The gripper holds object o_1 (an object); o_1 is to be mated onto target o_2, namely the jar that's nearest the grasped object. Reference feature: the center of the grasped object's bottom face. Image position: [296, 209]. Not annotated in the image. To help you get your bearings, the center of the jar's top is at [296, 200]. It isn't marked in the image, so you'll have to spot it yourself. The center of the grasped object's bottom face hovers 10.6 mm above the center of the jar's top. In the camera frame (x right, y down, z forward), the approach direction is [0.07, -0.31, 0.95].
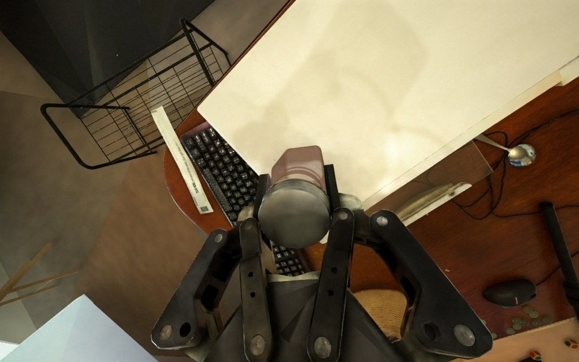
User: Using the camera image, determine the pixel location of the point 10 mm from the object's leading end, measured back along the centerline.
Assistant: [294, 219]
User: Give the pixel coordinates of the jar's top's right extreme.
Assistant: [324, 203]
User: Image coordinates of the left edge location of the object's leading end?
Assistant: [261, 206]
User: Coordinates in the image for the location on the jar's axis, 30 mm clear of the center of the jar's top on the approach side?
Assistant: [294, 223]
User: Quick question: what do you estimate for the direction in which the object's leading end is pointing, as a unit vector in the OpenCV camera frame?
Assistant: [0.10, -0.43, 0.90]
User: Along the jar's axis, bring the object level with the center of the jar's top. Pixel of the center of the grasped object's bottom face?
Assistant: [296, 202]
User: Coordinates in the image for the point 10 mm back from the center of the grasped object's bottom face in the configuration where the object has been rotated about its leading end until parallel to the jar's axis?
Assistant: [295, 217]
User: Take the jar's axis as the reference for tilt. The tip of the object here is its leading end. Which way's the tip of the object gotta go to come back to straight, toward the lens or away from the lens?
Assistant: Away
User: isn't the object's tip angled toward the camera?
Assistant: yes
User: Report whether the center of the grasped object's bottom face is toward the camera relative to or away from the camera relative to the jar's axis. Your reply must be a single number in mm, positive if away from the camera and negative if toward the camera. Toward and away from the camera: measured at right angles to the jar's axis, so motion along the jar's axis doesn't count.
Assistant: +2
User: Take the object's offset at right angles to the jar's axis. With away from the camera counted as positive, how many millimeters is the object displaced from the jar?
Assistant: 2 mm
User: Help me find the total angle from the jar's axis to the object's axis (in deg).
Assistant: 7°
